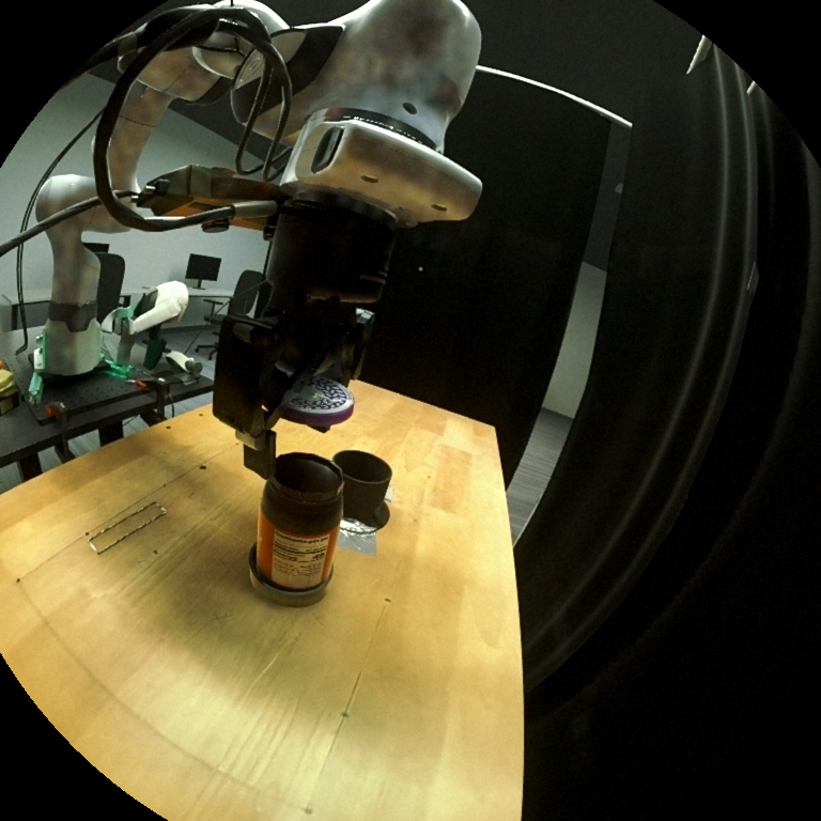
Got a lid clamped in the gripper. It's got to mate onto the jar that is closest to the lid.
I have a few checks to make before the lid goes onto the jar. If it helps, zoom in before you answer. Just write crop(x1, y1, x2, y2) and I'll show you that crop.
crop(150, 300, 370, 520)
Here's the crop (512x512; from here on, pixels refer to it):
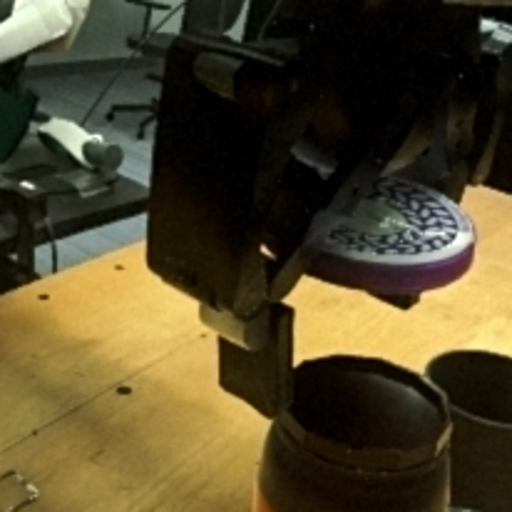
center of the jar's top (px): (366, 398)
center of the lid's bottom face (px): (364, 234)
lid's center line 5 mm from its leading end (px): (367, 219)
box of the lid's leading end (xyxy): [253, 186, 473, 294]
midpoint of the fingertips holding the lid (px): (326, 368)
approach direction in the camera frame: [-0.28, 0.91, 0.30]
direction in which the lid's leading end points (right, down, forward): [-0.30, 0.87, 0.39]
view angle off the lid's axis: 64°
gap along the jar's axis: 60 mm
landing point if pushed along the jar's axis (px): (336, 404)
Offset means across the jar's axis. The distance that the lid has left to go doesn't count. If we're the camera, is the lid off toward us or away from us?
toward us
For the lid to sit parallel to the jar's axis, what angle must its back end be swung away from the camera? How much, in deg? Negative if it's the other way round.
6
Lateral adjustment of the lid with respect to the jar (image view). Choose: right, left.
Right
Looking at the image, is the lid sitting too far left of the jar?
Yes
